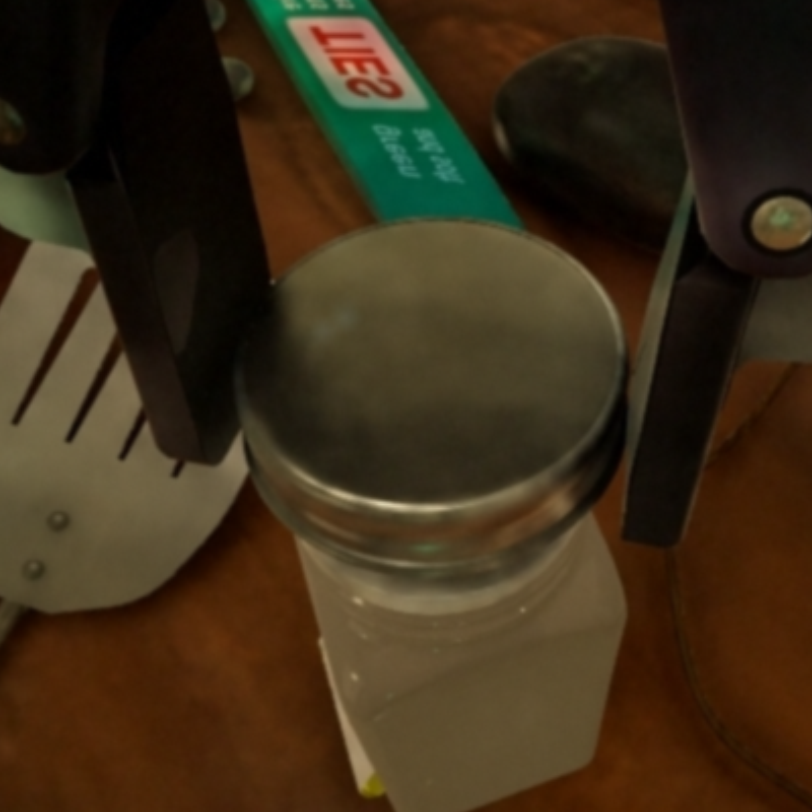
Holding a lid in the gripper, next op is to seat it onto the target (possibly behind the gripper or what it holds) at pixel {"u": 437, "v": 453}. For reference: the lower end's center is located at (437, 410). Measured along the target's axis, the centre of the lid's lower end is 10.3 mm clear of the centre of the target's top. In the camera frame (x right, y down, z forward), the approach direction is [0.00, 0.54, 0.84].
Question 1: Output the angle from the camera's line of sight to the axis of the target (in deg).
32°
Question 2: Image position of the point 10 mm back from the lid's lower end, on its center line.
(431, 354)
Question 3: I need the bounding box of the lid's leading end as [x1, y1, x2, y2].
[244, 273, 628, 581]
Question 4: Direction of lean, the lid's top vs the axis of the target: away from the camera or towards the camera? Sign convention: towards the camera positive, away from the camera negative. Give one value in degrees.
-4
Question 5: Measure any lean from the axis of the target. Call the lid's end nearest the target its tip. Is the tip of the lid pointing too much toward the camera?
Yes
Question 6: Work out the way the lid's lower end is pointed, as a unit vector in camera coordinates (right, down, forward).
[0.00, 0.59, 0.81]
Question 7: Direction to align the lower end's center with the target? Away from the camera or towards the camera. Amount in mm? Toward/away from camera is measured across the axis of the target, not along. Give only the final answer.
0 mm
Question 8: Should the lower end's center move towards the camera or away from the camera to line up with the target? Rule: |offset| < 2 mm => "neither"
neither
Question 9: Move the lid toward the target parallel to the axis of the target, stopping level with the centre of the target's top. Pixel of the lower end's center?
(442, 456)
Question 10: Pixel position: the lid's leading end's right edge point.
(625, 390)
